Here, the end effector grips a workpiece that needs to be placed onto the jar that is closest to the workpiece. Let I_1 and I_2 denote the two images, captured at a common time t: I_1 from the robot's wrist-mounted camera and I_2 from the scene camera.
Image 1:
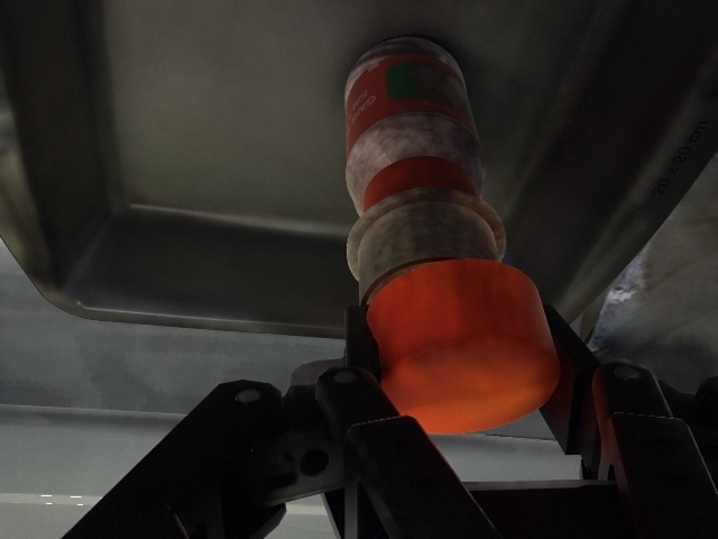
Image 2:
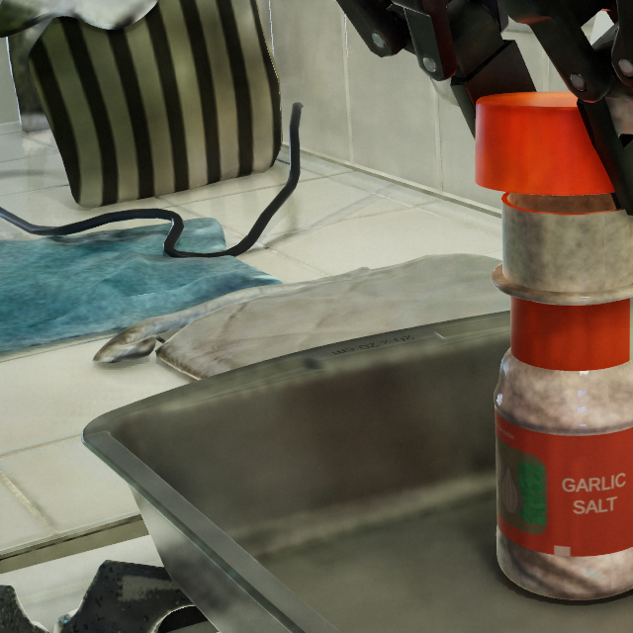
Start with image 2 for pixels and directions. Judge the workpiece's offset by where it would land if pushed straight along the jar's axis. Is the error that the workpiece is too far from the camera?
Yes
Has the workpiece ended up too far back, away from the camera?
Yes
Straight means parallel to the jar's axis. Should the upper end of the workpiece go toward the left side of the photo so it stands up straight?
Yes
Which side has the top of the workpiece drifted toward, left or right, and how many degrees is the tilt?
Right, 3°
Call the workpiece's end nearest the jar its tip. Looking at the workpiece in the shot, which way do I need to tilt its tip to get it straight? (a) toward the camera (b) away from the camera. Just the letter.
b
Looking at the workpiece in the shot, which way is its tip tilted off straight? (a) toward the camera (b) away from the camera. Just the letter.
a
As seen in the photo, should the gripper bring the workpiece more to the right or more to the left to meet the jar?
It should bring it more to the right.
